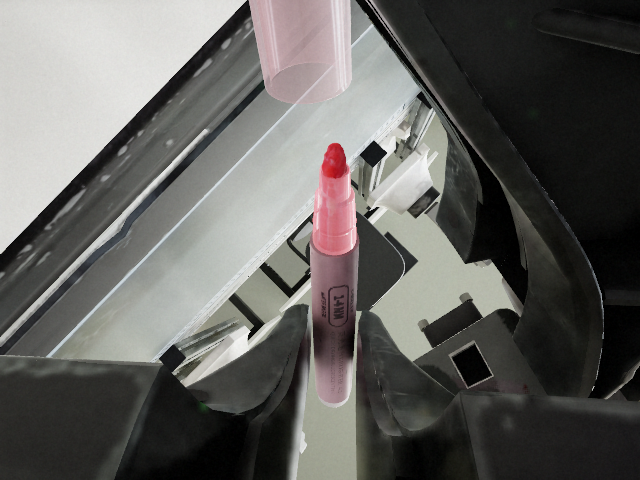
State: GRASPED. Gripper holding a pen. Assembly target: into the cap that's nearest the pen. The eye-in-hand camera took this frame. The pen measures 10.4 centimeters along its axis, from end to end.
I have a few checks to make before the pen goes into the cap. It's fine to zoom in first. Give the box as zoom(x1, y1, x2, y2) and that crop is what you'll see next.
zoom(90, 0, 470, 380)
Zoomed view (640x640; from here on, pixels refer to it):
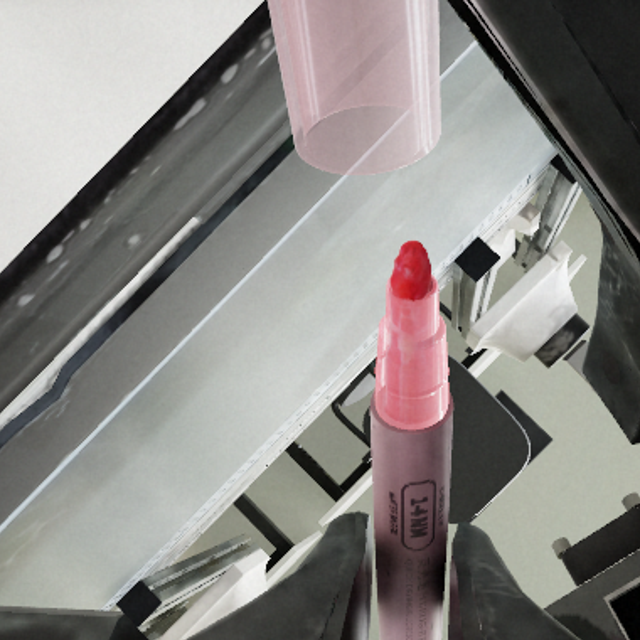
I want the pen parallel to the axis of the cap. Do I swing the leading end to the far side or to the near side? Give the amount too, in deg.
far side, 0.6°
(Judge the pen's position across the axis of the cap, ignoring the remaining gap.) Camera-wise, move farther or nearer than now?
Nearer
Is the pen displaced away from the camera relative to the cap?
Yes
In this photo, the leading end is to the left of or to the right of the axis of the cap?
right
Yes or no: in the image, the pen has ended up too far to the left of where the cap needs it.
No
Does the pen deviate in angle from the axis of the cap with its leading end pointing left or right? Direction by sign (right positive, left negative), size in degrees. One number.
3.3
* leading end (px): (413, 242)
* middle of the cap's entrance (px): (367, 136)
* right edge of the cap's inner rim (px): (430, 130)
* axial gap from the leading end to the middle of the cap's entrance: 19 mm
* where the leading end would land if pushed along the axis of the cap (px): (403, 79)
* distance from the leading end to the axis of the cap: 11 mm
